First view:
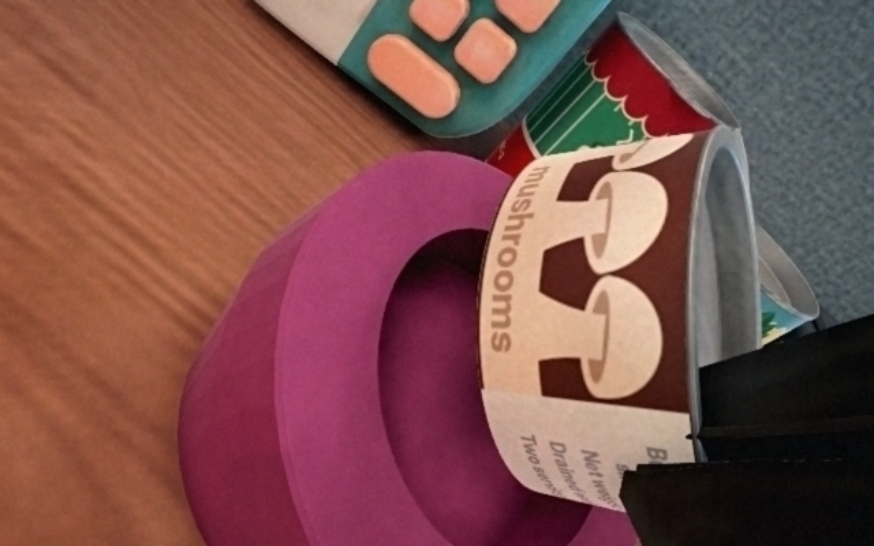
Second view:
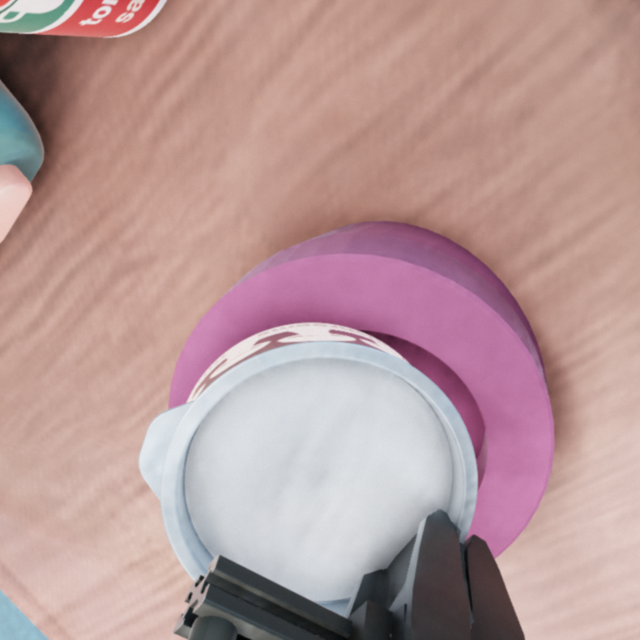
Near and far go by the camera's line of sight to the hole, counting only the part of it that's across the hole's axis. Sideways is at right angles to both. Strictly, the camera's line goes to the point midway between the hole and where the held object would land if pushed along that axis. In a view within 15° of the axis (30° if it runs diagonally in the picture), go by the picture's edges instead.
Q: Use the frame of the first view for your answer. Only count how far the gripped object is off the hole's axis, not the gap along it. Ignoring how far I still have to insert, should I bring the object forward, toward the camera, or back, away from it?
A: I should bring it forward.
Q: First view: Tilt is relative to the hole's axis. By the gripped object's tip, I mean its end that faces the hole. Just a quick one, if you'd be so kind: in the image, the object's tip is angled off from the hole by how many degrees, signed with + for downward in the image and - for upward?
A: -15°
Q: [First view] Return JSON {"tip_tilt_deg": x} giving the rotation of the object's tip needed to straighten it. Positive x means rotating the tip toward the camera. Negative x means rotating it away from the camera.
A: {"tip_tilt_deg": -10}
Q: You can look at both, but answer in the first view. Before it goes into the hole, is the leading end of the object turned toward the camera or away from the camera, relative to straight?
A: toward
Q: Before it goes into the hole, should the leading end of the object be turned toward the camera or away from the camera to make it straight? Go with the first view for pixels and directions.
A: away
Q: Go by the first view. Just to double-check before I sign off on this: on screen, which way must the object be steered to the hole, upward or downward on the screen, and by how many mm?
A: Downward, 9.9 mm
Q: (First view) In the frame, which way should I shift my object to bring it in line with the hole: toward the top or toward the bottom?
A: bottom
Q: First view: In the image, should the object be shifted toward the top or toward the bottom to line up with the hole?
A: Toward the bottom
